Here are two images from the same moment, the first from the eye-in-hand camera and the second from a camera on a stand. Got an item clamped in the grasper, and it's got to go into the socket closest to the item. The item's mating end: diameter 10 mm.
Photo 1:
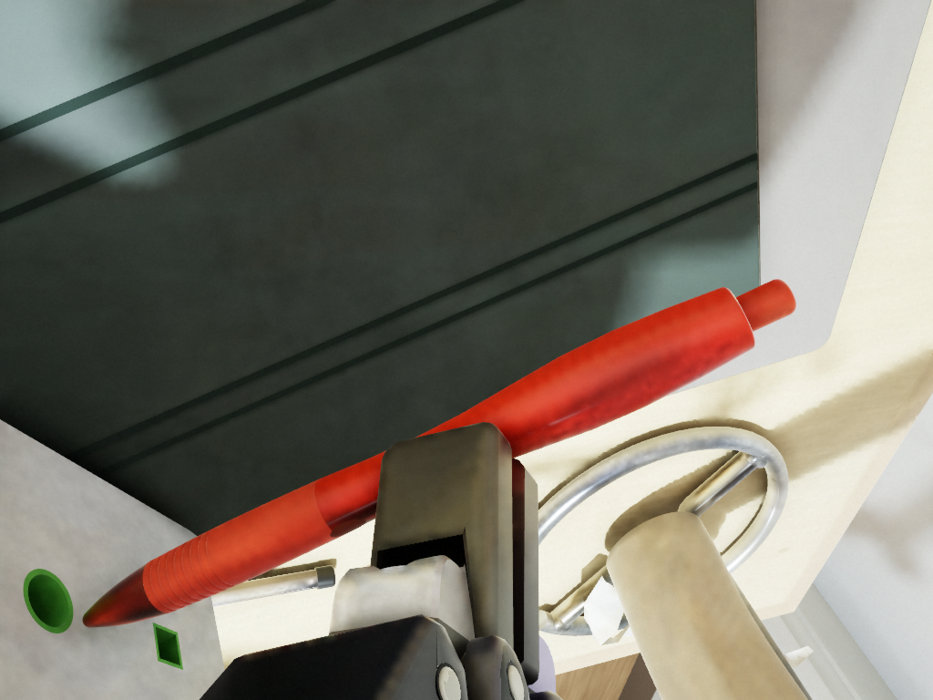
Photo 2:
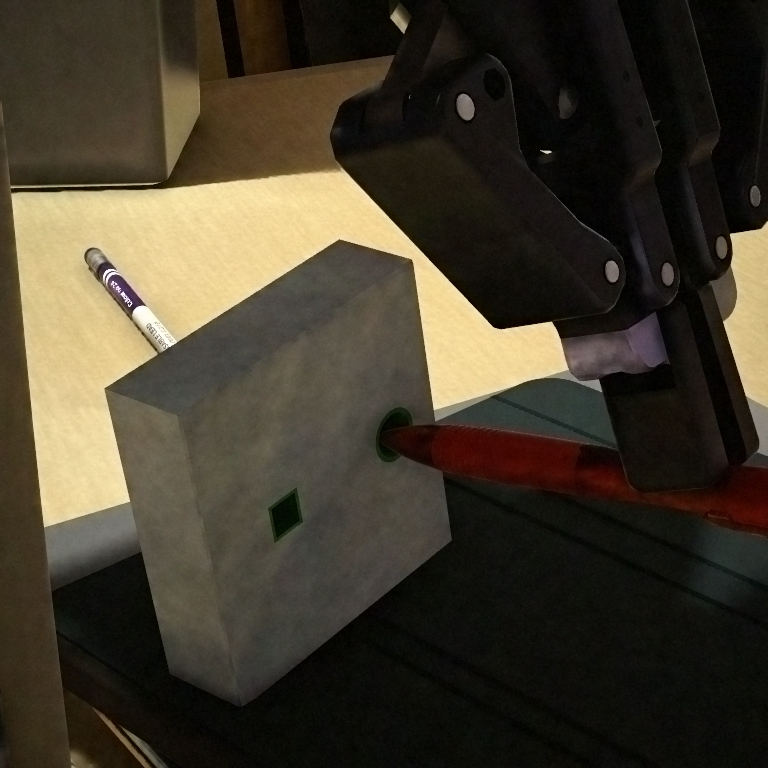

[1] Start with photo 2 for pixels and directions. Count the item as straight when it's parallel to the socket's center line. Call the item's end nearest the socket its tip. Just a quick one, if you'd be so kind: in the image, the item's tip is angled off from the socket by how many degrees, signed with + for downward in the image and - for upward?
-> +8°
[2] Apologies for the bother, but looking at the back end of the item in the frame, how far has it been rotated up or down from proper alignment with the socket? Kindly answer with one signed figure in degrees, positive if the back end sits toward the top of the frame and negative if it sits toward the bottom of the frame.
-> +8°
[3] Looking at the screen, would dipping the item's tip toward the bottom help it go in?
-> No
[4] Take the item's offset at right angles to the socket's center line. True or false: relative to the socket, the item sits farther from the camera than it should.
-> False
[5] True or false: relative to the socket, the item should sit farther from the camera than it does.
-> True
